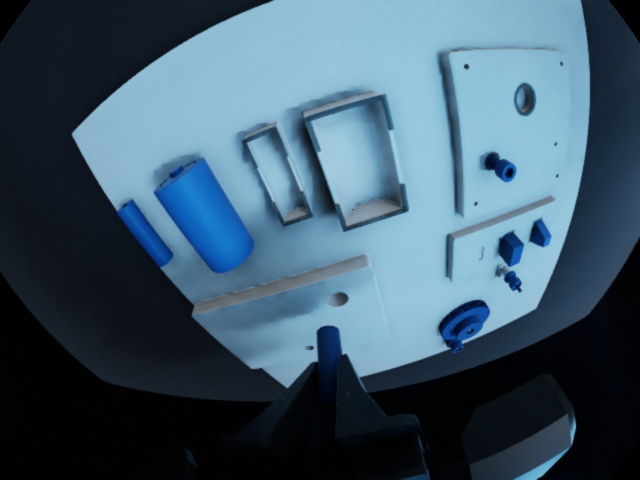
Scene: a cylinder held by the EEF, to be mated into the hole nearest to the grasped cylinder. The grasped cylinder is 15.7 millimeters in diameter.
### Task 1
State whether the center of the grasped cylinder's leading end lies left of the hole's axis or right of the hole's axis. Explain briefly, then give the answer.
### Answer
Leading end at (327, 332), hole at (337, 299)
Gap along the axis ≈ 26.3 mm
Pushed straight in, it lands at (324, 302)
Its miss has a component of 13.4 px left
Scale that way ≈ 1.34 px/mm
Offset = 13.4 / 1.34 = 10.0 mm
=> left
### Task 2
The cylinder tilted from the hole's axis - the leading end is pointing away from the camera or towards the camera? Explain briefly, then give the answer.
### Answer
If it were straight, the cylinder would be seen about 57° from end-on
It's seen about 52° from end-on
Its back end leans 57 - 52 = 5° towards the camera, so its leading end points away from the camera
=> away
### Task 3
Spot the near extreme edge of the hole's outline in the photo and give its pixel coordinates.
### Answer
(336, 292)
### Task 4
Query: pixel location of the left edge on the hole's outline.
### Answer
(326, 301)
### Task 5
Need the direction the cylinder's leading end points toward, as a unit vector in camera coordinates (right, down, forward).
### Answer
[-0.05, -0.53, 0.85]
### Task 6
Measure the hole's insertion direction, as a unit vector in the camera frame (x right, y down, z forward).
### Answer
[-0.08, -0.59, 0.80]
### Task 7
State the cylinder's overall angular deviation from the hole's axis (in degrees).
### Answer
5
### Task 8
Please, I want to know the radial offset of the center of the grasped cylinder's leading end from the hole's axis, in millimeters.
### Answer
10.0
